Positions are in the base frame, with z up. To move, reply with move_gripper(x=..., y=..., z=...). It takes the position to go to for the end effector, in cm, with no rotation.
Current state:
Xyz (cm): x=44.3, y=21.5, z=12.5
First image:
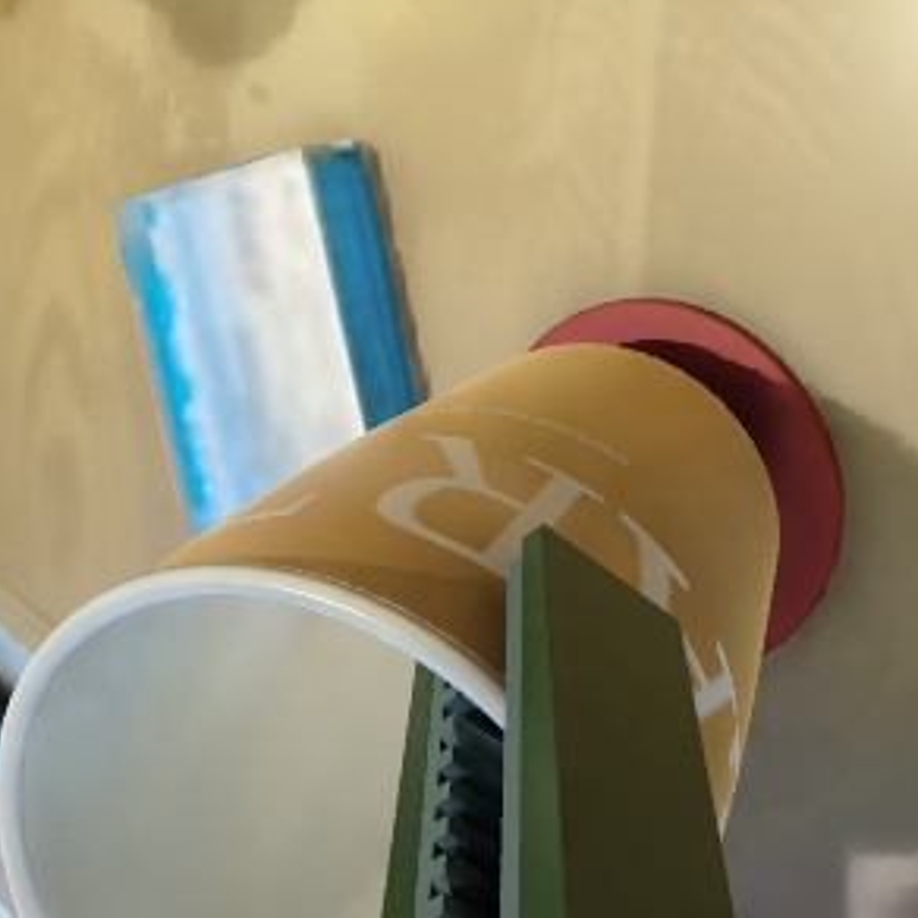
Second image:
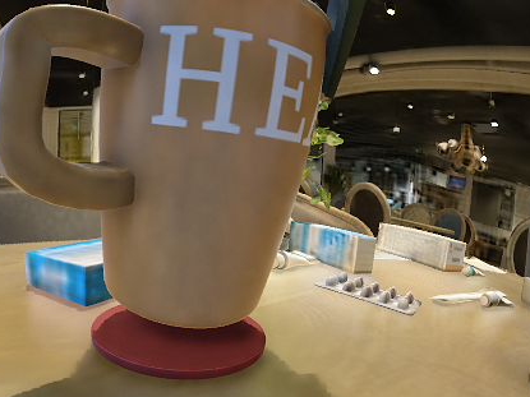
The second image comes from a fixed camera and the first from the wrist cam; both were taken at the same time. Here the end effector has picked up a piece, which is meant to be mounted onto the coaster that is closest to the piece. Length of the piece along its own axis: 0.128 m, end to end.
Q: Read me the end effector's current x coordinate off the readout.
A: 44.3

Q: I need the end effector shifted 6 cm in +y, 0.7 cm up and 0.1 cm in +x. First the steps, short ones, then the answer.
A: Now at x=44.3, y=21.5, z=12.5
Move by x=0.1, y=6.0, z=0.7
x: 44.3 + 0.1 = 44.4
y: 21.5 + 6.0 = 27.5
z: 12.5 + 0.7 = 13.2
=> move_gripper(x=44.4, y=27.5, z=13.2)

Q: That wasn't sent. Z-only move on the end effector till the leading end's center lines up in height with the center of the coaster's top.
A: move_gripper(x=44.3, y=21.5, z=10.5)
